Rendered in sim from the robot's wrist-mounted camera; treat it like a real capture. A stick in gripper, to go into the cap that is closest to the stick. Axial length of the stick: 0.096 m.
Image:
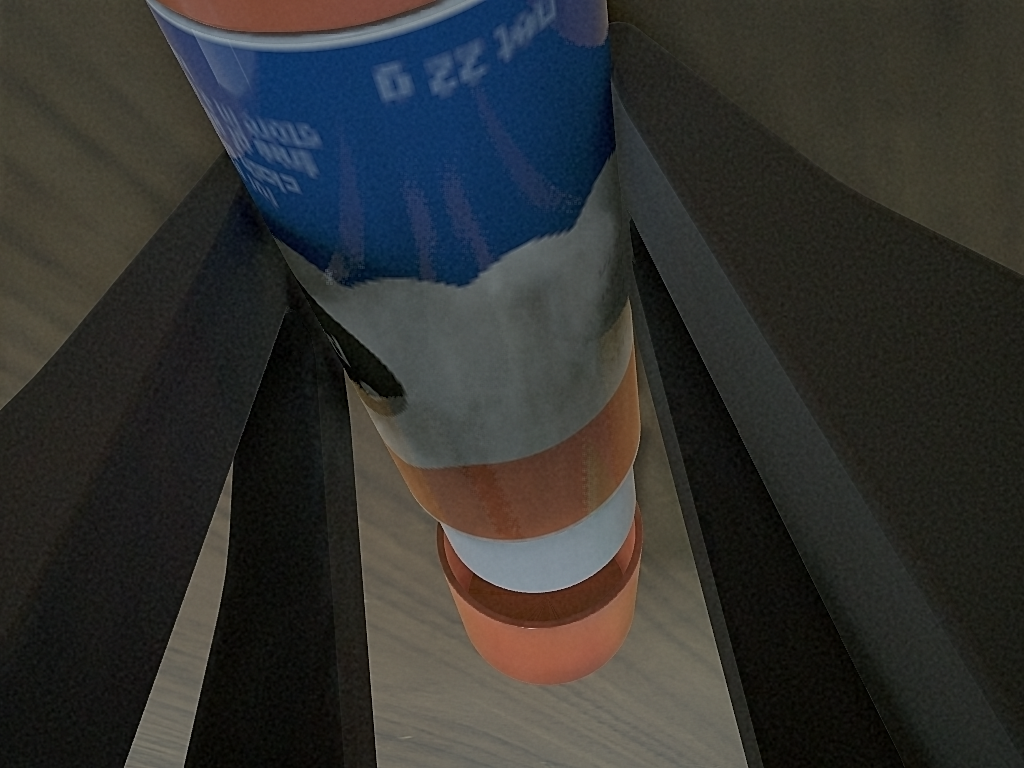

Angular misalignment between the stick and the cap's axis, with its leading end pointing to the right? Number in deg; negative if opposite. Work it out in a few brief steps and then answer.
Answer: Leading end at x=538, y=500
50 mm back along its center line: x=458, y=231
If it were straight, that would be at x=505, y=217
The difference has a component of 47.7 px to the left
At about 12.23 px/mm, that's 47.7 / 12.23 = 3.9 mm
Its tail end leans asin(3.9 / 50) = 4° that way, so its leading end points to the right
So: 4

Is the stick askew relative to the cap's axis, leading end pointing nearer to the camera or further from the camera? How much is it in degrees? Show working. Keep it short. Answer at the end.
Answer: Leading end at x=538, y=500
50 mm back along its center line: x=458, y=231
If it were straight, that would be at x=505, y=217
The difference has a component of 6.7 px nearer to the camera
At about 8.85 px/mm, that's 6.7 / 8.85 = 0.8 mm
Its tail end leans asin(0.8 / 50) = 1° that way, so its leading end points further from the camera
So: further, 1 degree
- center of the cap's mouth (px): x=538, y=528
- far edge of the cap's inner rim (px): x=529, y=446
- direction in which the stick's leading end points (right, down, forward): [0.15, 0.54, 0.83]
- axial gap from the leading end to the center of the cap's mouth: 7.5 mm
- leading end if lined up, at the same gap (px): x=535, y=502
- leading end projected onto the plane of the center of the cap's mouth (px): x=541, y=526
